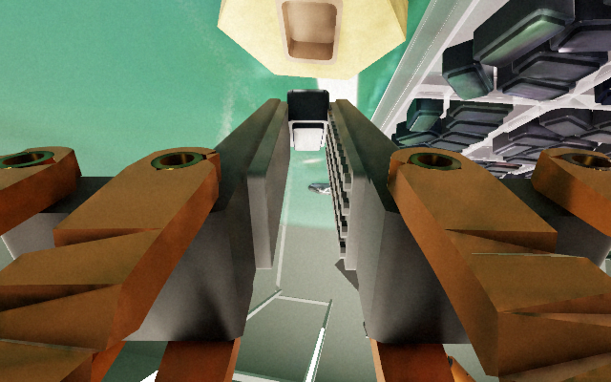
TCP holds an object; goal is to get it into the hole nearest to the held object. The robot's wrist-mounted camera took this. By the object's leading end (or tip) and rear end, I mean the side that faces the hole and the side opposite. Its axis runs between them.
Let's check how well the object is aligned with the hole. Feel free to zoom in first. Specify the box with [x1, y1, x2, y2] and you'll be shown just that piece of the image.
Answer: [180, 0, 410, 230]
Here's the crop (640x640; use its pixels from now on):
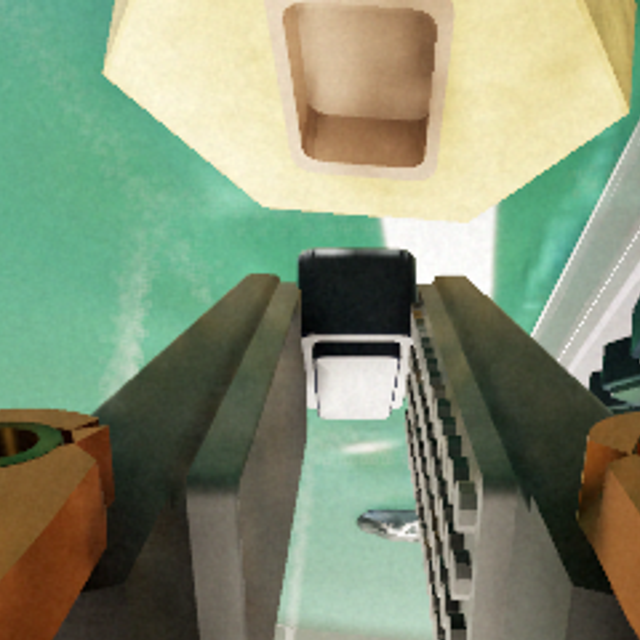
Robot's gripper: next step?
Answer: Swing the object's rear end 6° to the left and 2° further from the camera, pivoting on its leading end. Turn it 3° anticlockwise, as seen from its rear end. Move the object 2.2 mm to the left and 5.5 mm nearer to the camera. Then slide it straight in.
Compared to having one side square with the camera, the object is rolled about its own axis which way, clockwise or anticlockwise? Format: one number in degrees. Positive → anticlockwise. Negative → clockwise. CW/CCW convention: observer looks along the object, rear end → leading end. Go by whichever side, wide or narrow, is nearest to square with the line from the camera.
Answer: -1
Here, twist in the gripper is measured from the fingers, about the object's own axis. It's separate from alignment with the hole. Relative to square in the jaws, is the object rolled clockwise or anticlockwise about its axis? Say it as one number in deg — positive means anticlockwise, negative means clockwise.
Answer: -1
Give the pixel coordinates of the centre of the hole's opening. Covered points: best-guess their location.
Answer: x=361, y=96
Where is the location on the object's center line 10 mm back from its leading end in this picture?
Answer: x=355, y=368
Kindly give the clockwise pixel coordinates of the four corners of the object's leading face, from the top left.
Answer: x=295, y=245, x=418, y=246, x=401, y=339, x=305, y=339
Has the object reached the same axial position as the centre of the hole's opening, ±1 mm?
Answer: no
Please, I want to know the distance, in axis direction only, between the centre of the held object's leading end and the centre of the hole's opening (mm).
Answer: 25.7 mm
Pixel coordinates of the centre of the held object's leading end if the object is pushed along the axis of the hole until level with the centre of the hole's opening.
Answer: x=374, y=124
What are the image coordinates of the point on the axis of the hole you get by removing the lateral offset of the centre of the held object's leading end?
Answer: x=340, y=277
